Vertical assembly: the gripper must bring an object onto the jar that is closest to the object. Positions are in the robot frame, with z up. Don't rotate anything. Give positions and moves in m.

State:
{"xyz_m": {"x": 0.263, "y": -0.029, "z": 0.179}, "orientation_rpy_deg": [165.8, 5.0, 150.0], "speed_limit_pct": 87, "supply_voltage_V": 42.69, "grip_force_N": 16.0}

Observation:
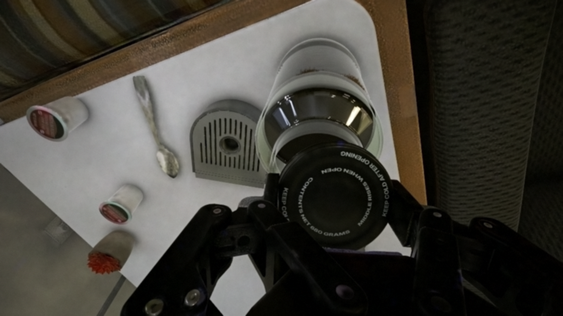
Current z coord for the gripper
0.179 m
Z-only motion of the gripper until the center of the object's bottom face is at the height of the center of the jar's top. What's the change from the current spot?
{"x": 0.000, "y": 0.000, "z": -0.014}
